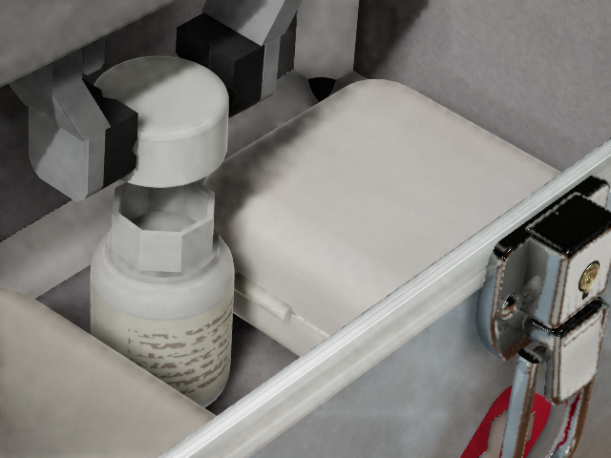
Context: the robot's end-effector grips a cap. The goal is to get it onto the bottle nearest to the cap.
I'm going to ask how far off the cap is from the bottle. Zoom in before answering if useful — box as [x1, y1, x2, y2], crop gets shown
[30, 50, 300, 320]
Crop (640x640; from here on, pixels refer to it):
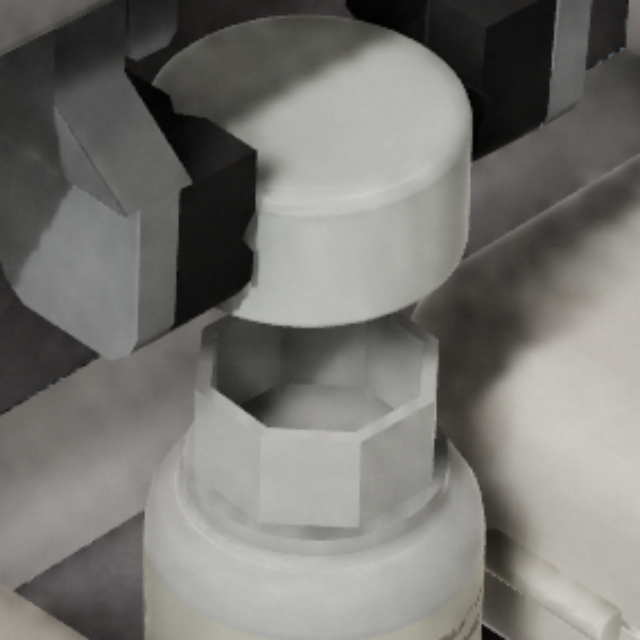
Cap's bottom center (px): (307, 229)
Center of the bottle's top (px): (317, 364)
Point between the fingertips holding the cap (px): (296, 215)
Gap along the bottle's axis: 20 mm
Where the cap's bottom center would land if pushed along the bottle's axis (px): (304, 399)
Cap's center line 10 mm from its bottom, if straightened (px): (308, 141)
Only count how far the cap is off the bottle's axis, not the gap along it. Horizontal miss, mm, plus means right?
-1 mm
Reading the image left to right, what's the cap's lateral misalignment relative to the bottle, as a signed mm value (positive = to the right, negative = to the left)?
-1 mm
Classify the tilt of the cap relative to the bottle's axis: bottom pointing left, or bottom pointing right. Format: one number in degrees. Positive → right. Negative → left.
0.3
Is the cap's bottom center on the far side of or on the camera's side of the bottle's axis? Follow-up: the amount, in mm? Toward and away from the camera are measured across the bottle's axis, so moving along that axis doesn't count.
5 mm to the camera's side
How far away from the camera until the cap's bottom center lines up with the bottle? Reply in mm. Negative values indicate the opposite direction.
5
